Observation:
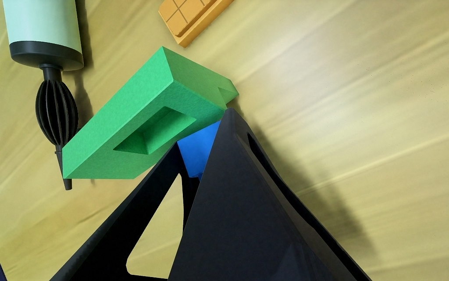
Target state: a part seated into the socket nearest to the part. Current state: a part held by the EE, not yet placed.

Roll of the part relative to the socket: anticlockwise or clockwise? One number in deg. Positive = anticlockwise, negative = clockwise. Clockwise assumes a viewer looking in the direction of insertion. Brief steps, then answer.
Across its leading end, its midline runs from [183, 143] to [236, 118]
Matched to the socket, that would run from [187, 144] to [233, 116]
So it's rolled about 15° clockwise
=> -15

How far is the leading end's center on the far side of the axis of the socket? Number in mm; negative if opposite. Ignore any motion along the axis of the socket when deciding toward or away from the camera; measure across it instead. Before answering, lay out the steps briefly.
Leading end at [209, 131], socket at [155, 134]
Gap along the axis ≈ 3.0 mm
Pushed straight in, it lands at [207, 126]
Its miss has a component of 7.6 px further from the camera
Scale that way ≈ 1.0 px/mm
Offset = 7.6 / 1.0 = 7.6 mm
=> 7.6

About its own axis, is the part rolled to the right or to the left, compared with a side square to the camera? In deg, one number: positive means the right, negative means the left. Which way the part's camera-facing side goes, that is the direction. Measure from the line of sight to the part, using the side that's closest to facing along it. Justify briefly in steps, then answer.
Across its leading end, its midline runs from [183, 143] to [236, 118]
Square to the camera, that would run from [181, 142] to [237, 120]
So it's rolled about 12° to the left
=> -12

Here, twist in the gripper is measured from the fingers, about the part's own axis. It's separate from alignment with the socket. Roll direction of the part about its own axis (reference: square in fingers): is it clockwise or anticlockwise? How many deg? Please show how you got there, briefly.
Across its leading end, its midline runs from [183, 143] to [236, 118]
Square in the fingers, that would run from [187, 144] to [234, 116]
So it's rolled about 15° clockwise
=> clockwise, 15°

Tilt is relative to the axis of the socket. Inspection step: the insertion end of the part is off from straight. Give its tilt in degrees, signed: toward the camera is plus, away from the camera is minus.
8°

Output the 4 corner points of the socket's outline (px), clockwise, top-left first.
[112, 150], [164, 105], [197, 119], [149, 154]

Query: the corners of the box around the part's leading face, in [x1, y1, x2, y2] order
[176, 113, 239, 146]

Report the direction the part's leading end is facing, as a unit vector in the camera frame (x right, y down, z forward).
[-0.37, -0.89, 0.26]

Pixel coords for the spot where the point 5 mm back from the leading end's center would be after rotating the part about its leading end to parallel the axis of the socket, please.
[212, 139]
